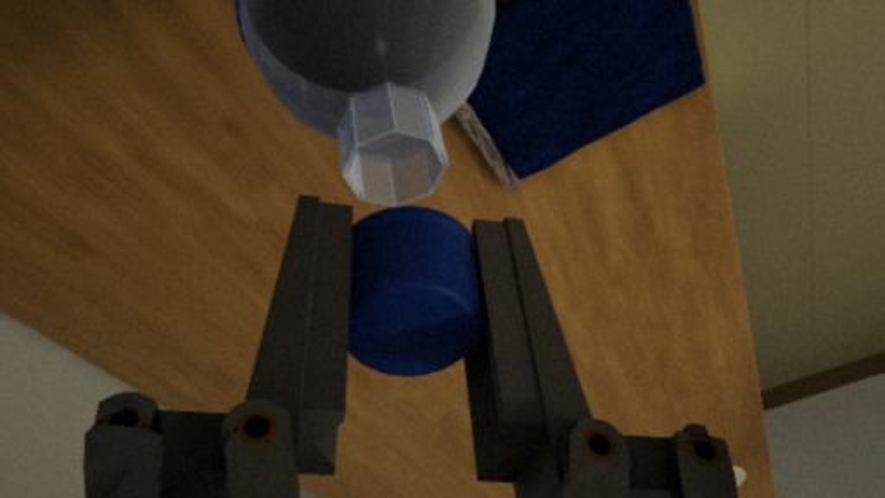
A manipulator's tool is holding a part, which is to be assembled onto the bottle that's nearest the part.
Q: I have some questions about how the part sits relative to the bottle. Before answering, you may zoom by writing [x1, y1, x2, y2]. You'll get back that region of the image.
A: [210, 60, 600, 450]
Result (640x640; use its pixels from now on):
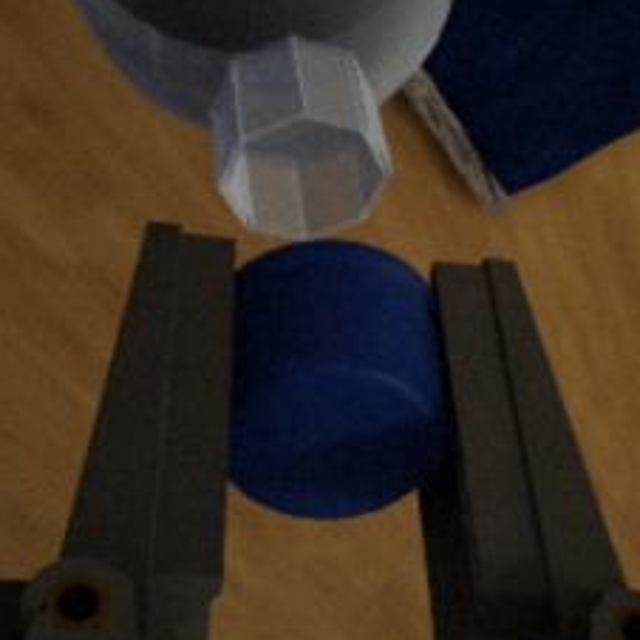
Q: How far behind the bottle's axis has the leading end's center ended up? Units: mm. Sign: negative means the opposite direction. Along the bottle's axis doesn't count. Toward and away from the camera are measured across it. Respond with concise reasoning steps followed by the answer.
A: Leading end at (324, 332), bottle at (305, 180)
Gap along the axis ≈ 29.9 mm
Pushed straight on, it lands at (301, 191)
Its miss has a component of 9.9 px away from the viewer
Scale that way ≈ 4.64 px/mm
Offset = 9.9 / 4.64 = 2.1 mm
Final answer: 2.1
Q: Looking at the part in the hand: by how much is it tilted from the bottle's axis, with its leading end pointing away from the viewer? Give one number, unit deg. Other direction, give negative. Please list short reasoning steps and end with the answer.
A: If it were straight, the part would be seen about 50° from end-on
It's seen about 43° from end-on
Its back end leans 50 - 43 = 7° toward the viewer, so its leading end points away from the viewer
Final answer: 7
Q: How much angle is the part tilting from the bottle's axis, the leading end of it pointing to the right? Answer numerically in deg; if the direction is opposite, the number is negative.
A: 4
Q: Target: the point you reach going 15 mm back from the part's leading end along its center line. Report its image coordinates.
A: (328, 408)
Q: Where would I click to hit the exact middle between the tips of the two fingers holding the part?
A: (324, 308)
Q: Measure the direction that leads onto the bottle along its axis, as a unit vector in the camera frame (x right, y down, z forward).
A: [-0.15, -0.74, 0.65]
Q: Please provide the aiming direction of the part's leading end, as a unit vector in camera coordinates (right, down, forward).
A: [-0.07, -0.67, 0.74]
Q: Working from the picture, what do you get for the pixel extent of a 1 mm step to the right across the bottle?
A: 6.3
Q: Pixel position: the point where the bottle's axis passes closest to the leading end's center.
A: (329, 322)
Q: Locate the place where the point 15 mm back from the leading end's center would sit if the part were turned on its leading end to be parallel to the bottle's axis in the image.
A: (338, 416)
